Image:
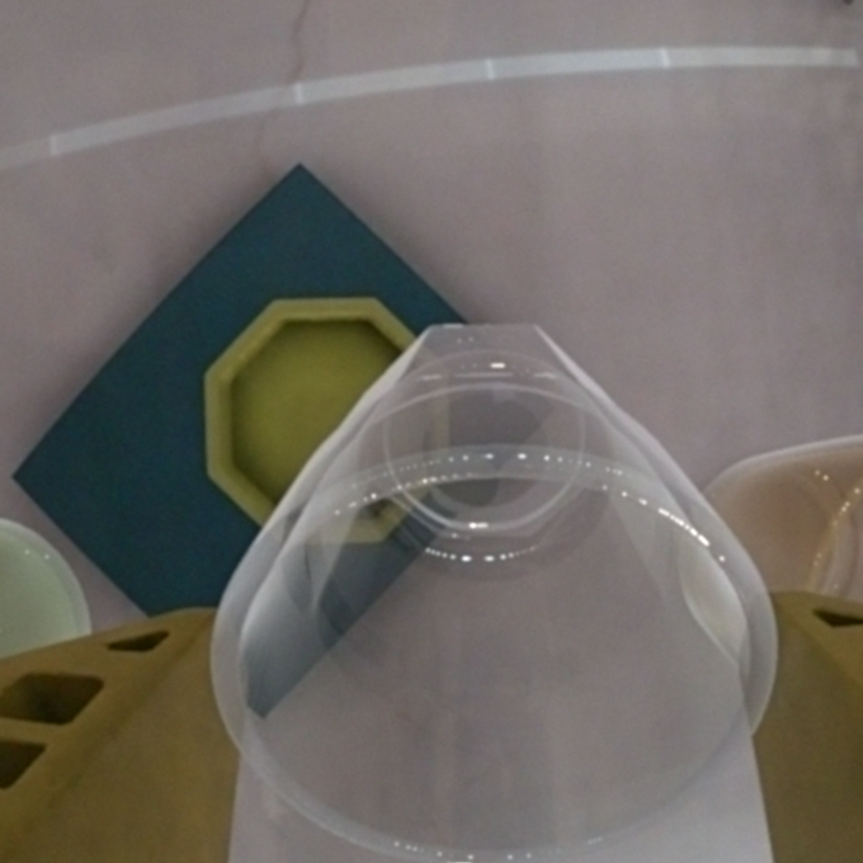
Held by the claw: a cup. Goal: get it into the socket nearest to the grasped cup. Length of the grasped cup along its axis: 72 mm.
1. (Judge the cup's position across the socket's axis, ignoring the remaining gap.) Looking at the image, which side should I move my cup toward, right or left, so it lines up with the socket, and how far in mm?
Left, 31.0 mm
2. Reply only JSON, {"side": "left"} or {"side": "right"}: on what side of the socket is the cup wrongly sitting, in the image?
{"side": "right"}
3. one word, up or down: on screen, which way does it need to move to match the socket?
up
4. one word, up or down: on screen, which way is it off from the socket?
down
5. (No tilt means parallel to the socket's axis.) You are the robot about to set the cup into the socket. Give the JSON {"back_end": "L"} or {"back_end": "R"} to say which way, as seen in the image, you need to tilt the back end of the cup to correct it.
{"back_end": "R"}
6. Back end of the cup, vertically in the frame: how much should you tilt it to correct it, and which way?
23°, up
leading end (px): [484, 436]
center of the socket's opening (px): [326, 421]
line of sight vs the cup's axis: 25 degrees
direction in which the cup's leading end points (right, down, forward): [-0.03, -0.39, 0.92]
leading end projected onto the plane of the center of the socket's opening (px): [465, 432]
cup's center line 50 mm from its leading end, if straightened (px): [542, 446]
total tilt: 24 degrees
